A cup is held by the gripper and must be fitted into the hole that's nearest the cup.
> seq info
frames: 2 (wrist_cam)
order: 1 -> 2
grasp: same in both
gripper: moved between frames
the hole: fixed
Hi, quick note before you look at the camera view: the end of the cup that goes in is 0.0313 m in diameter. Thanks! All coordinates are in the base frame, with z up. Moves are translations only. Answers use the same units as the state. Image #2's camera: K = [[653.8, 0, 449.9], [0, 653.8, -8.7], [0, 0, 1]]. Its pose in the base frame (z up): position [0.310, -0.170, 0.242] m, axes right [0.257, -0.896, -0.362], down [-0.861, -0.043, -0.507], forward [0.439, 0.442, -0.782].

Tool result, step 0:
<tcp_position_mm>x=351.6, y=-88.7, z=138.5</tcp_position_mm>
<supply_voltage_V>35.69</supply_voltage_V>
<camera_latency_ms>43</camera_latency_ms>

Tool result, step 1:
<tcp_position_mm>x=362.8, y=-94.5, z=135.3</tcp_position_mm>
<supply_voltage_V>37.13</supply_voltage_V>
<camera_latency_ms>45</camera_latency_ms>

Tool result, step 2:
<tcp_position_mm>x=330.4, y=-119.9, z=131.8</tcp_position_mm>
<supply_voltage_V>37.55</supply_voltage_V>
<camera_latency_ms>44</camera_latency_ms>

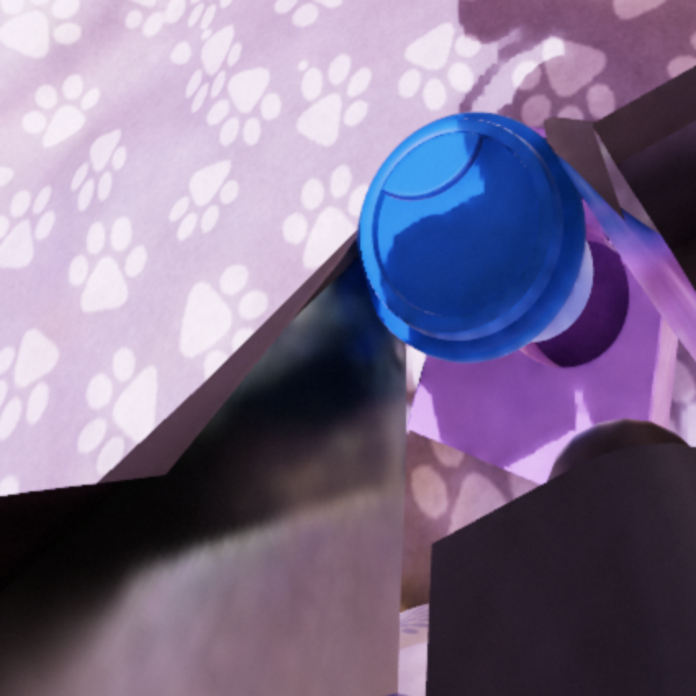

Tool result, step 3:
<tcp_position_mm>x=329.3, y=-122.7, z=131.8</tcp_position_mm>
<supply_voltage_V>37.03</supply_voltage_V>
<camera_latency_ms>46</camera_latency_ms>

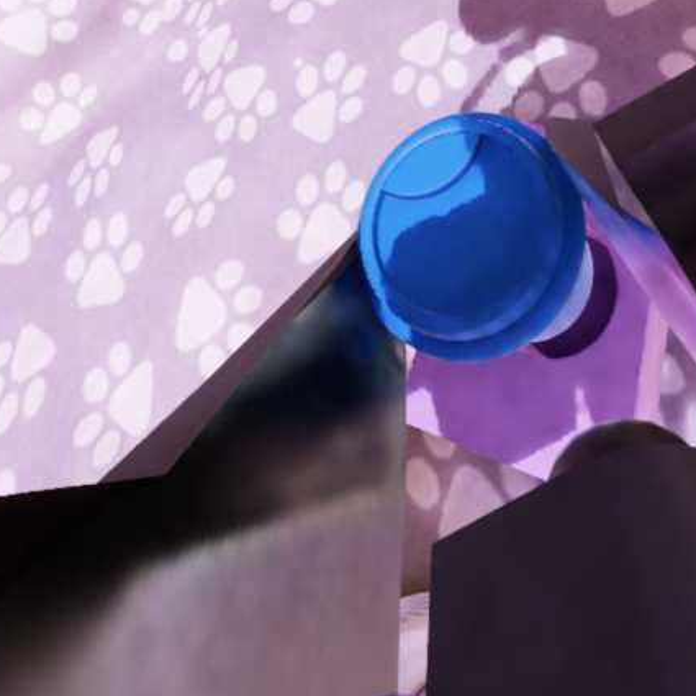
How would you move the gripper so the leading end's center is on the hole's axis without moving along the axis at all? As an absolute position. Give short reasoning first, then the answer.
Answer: Now at x=329.3, y=-122.7, z=131.8
Move by x=1.0, y=2.6, z=0.0
x: 329.3 + 1.0 = 330.3
y: -122.7 + 2.6 = -120.1
z: 131.8 + 0.0 = 131.8
Final answer: x=330.3, y=-120.1, z=131.8
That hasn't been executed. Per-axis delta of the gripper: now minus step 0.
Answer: x=-22.3, y=-34.0, z=-6.7
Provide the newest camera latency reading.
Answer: 46 ms
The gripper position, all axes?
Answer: x=329.3, y=-122.7, z=131.8
